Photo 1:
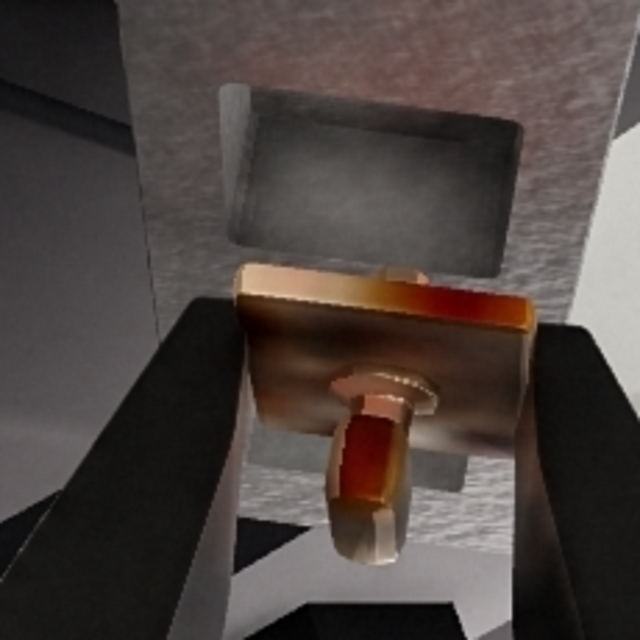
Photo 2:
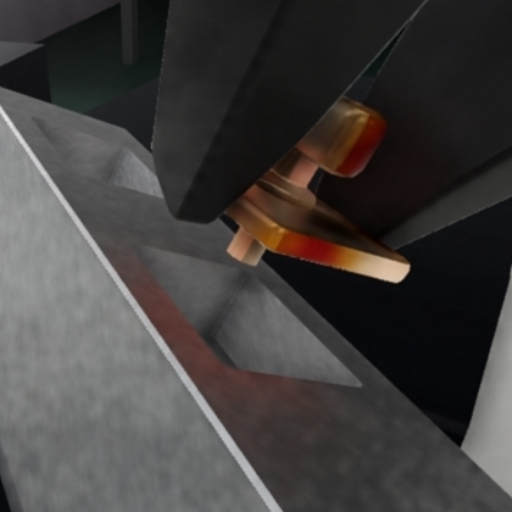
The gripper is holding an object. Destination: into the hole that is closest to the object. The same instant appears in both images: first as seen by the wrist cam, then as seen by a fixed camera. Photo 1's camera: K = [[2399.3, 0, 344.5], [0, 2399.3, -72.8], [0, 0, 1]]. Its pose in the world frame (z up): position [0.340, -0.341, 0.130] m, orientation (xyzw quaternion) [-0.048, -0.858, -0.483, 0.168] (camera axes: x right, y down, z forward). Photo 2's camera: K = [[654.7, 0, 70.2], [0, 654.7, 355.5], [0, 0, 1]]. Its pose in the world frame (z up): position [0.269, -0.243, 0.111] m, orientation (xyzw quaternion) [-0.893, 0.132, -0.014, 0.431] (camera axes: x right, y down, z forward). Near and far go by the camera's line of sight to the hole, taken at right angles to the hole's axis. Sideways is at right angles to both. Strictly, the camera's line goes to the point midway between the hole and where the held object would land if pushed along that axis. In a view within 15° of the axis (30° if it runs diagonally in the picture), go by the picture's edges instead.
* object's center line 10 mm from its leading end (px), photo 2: (289, 175)
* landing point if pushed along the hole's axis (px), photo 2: (215, 303)
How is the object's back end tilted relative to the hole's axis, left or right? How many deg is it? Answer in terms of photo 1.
1° left
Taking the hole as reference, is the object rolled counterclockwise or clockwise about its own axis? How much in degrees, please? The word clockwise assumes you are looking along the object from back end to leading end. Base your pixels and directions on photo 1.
3° counterclockwise
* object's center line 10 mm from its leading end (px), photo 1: (381, 410)
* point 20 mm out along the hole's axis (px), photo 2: (333, 154)
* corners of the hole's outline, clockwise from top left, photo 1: (217, 80), (526, 121), (499, 281), (227, 244)
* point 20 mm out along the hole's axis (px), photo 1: (327, 450)
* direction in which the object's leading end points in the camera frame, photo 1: [0.15, -0.84, 0.53]
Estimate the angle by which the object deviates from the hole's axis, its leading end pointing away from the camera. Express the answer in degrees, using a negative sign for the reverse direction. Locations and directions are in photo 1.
0
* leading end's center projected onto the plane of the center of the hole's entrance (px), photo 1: (412, 197)
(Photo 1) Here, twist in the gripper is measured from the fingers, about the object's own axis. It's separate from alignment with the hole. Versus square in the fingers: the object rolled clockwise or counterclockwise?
counterclockwise
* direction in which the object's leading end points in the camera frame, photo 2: [-0.38, 0.79, 0.48]
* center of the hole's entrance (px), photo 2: (239, 310)
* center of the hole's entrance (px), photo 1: (366, 187)
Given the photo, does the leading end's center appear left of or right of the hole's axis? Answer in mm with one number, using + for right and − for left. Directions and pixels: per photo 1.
3.4
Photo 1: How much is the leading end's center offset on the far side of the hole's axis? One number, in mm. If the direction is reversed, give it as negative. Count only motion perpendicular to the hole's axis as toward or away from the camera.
0.6
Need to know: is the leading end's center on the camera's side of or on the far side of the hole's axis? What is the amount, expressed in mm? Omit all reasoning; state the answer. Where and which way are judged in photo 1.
0.6 mm to the far side
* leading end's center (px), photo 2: (241, 256)
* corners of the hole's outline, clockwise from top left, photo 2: (126, 241), (250, 271), (367, 388), (223, 367)
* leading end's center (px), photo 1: (401, 277)
